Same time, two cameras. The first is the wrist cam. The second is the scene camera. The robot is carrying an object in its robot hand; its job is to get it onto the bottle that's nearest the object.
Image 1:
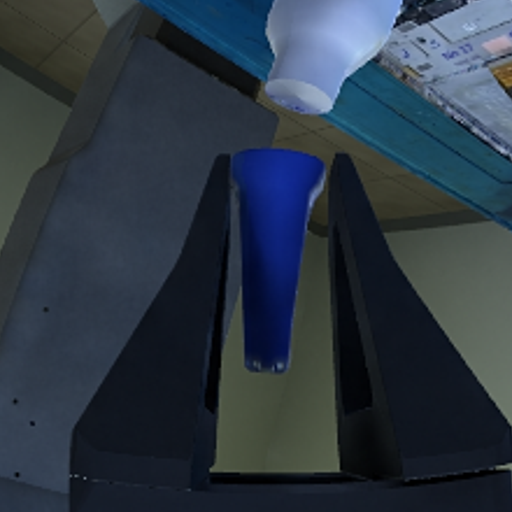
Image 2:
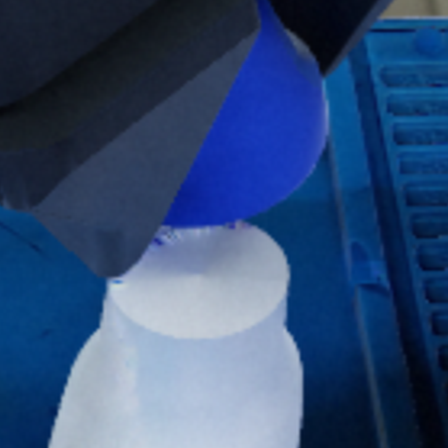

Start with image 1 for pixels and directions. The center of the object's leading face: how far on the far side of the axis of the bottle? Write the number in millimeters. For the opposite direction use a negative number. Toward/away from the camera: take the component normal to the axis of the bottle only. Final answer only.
0

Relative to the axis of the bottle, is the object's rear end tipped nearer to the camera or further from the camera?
Further
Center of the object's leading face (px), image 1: (278, 163)
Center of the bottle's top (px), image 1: (298, 97)
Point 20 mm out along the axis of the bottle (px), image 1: (278, 169)
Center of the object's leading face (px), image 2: (210, 140)
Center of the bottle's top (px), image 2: (200, 275)
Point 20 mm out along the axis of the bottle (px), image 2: (205, 128)
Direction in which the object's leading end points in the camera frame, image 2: [0.00, 0.66, 0.75]
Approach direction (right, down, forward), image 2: [-0.16, 0.73, 0.67]
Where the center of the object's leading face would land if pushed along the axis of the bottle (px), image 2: (205, 276)
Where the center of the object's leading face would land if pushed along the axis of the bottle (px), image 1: (297, 96)

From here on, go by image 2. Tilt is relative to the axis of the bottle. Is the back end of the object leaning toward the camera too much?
Yes

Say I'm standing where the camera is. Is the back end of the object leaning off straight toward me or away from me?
Toward
